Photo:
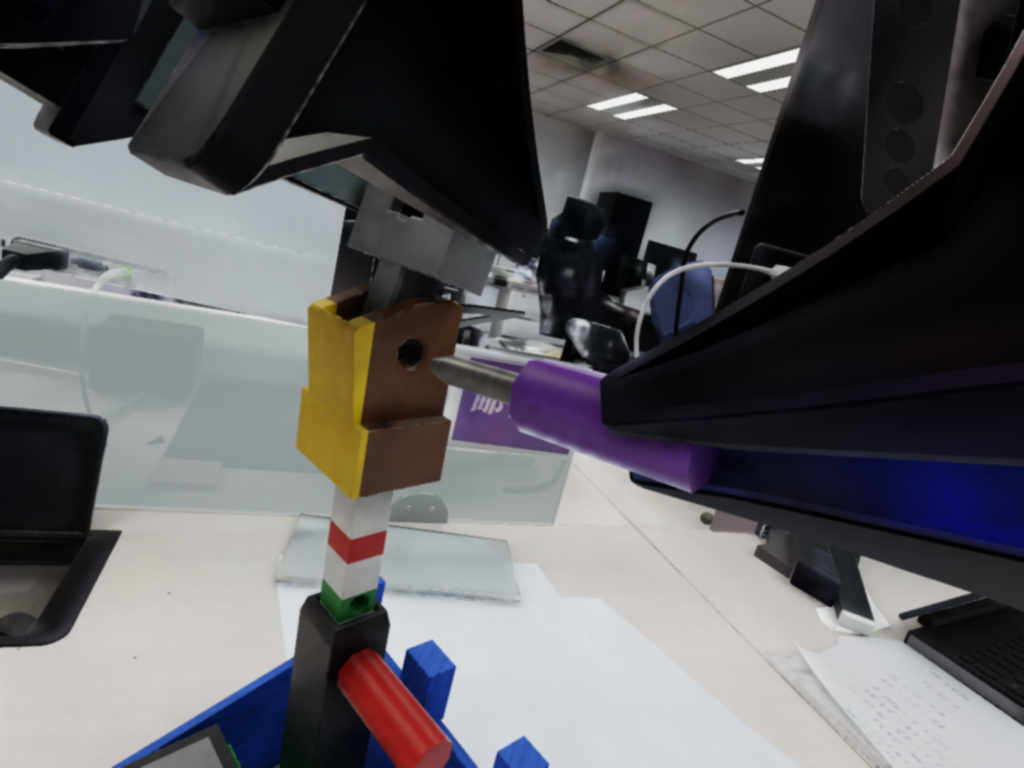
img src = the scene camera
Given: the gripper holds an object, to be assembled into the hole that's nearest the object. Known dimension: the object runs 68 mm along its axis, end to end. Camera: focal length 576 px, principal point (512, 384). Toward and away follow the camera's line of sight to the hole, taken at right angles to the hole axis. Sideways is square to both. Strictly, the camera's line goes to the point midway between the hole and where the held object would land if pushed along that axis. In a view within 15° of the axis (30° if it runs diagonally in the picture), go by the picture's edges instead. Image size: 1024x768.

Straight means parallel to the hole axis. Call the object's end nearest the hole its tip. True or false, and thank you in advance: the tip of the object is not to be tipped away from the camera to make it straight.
False
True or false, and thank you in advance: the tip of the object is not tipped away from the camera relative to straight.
True
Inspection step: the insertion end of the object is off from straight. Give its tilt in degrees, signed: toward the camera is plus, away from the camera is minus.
2.6°
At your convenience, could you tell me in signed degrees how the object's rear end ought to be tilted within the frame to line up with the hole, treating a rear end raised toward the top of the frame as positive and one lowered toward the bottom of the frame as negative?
-7.9°
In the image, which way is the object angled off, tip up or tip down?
Tip down
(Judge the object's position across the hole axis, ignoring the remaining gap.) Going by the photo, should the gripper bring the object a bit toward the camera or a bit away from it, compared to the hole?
A bit away from the camera, 0.7 mm.
